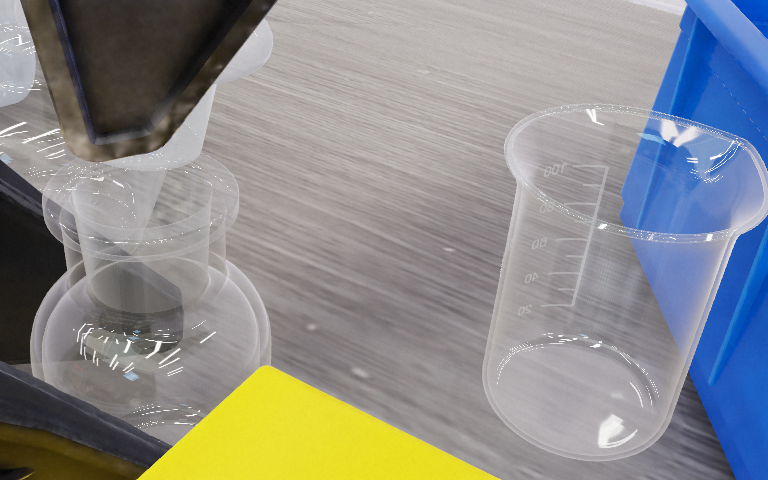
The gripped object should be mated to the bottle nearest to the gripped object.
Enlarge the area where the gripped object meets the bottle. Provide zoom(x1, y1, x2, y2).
zoom(50, 90, 280, 320)
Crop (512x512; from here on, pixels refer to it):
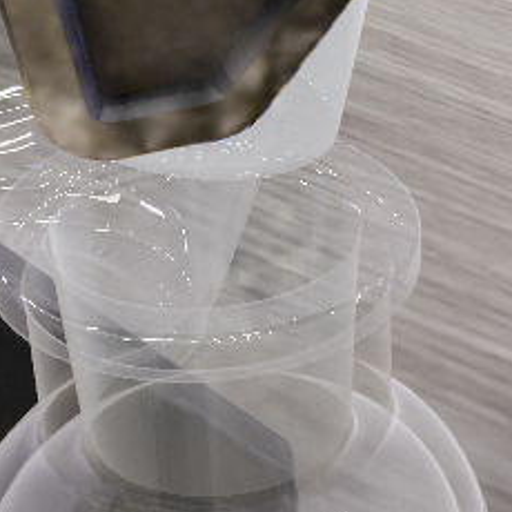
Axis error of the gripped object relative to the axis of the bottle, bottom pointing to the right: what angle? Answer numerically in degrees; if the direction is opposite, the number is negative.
-8.6
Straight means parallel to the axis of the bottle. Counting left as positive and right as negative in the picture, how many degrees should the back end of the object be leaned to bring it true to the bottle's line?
8.6°
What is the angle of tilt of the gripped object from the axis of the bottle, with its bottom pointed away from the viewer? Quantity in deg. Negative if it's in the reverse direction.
-0.6
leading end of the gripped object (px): (194, 108)
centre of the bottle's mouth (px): (204, 219)
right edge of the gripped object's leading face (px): (339, 120)
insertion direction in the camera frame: [-0.08, 0.82, 0.57]
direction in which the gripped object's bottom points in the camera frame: [-0.22, 0.83, 0.51]
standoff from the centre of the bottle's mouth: 10 mm
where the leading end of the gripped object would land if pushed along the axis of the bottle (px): (203, 220)
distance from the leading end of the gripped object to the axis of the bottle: 0 mm
